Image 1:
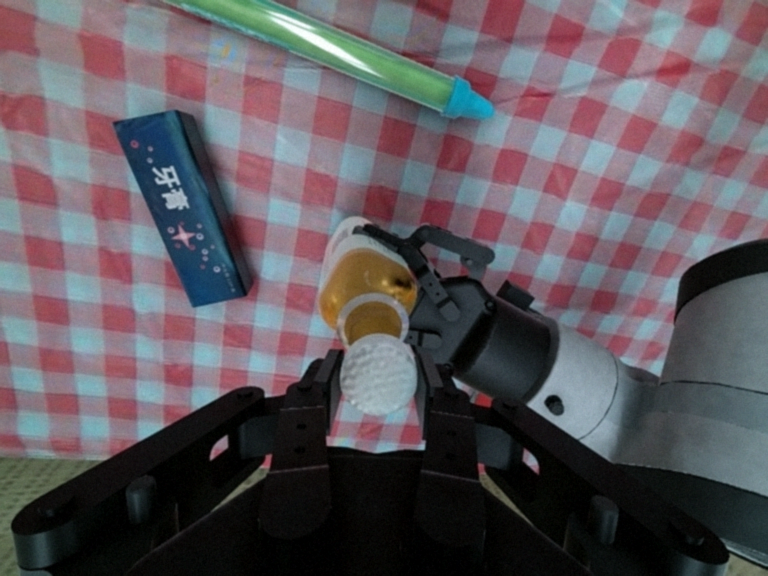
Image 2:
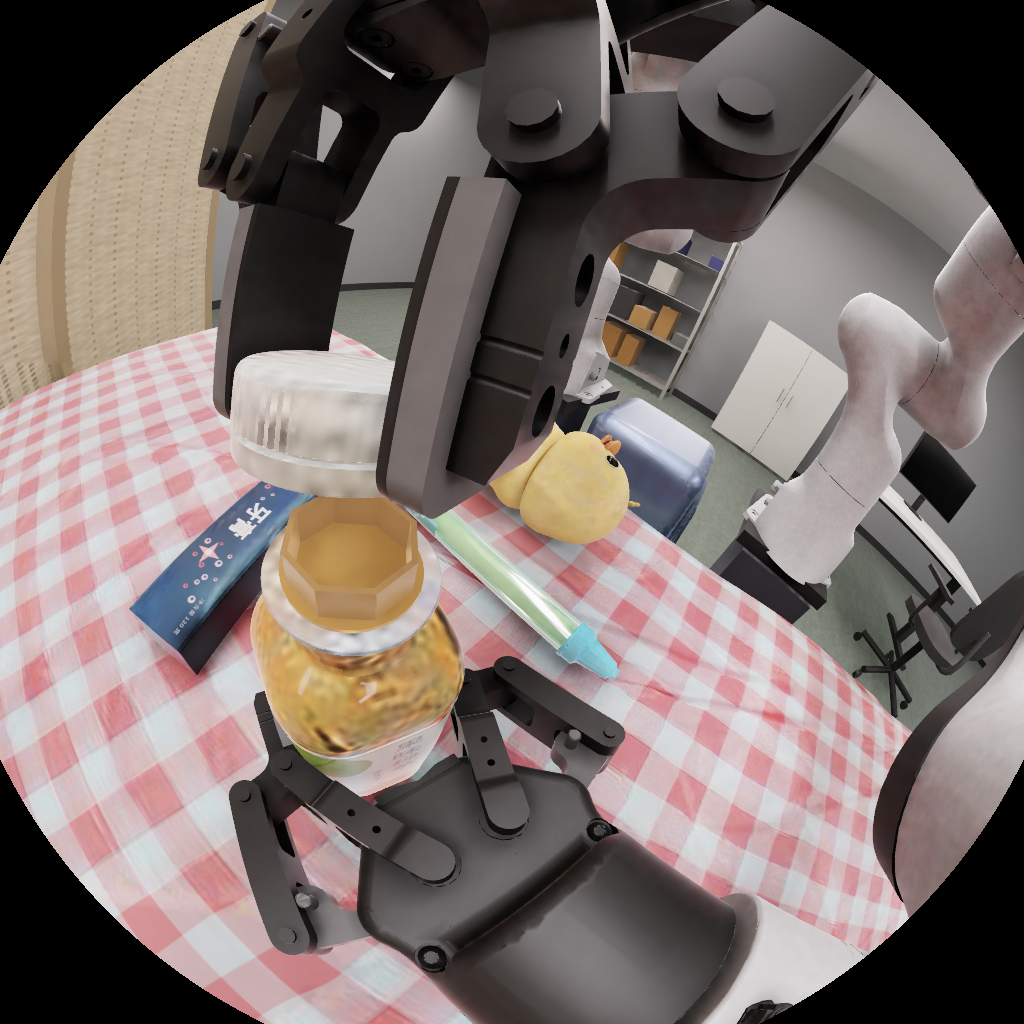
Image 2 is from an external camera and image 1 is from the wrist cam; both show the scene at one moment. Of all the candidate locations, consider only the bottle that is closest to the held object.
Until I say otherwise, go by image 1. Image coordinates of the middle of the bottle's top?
(374, 337)

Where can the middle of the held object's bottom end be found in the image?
(379, 368)

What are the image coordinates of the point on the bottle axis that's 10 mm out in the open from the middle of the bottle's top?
(376, 347)

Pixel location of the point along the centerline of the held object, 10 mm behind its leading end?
(378, 377)

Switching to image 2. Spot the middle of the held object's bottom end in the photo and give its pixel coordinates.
(339, 448)

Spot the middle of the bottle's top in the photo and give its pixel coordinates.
(350, 535)

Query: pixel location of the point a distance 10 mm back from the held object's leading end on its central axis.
(347, 387)

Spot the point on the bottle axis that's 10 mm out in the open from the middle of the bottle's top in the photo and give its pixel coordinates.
(351, 499)

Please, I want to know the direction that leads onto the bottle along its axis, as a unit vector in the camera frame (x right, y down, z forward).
[-0.29, 0.72, 0.63]

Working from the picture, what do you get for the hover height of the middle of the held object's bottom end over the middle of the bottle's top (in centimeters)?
2.3 cm

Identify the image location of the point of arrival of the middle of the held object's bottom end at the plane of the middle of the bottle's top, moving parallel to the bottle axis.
(339, 544)

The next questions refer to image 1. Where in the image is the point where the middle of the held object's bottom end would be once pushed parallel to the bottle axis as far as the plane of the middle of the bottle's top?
(374, 342)

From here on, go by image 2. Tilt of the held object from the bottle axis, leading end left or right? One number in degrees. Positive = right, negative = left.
-4

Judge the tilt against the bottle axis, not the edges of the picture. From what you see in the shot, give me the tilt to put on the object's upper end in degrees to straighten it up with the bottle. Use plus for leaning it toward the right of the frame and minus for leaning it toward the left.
-4°

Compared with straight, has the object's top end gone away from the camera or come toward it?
Away

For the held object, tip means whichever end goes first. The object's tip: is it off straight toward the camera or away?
Toward, by 15°.

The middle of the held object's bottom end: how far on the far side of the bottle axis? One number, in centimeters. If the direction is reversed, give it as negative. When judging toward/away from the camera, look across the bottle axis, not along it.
-0.2

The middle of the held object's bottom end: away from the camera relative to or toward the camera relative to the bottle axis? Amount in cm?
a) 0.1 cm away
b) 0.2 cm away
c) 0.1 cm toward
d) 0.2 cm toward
d

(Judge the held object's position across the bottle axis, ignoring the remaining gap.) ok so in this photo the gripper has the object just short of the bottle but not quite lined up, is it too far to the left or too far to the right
too far to the left

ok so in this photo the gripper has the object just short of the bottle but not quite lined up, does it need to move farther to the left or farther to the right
farther to the right
